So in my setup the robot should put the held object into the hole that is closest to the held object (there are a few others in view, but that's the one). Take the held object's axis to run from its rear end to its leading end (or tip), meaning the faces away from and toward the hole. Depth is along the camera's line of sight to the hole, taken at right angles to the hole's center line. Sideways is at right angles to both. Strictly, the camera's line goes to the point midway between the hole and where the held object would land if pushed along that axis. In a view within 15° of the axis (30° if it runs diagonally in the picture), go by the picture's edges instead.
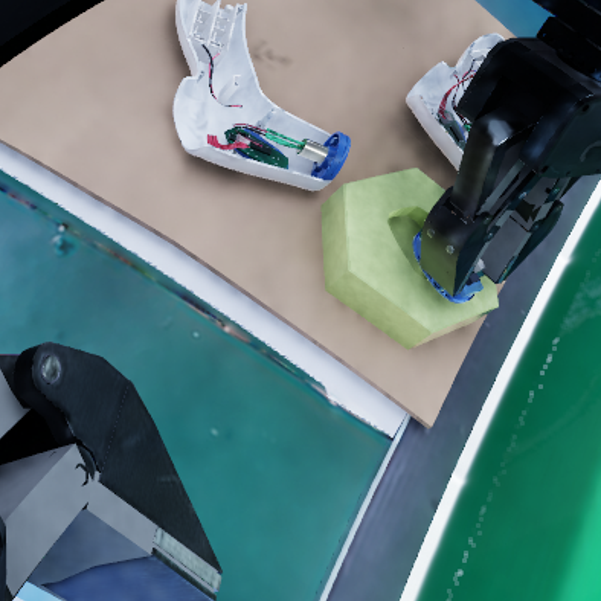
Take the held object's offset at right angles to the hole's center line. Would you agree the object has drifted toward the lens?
Yes

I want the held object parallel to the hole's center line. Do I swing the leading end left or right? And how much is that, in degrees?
left, 1 degree
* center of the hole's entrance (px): (424, 245)
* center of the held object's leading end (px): (441, 268)
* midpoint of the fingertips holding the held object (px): (461, 271)
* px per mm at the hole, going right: 1.7
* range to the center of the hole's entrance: 52.0 cm
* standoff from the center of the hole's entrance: 5 mm
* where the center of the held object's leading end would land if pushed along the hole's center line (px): (436, 272)
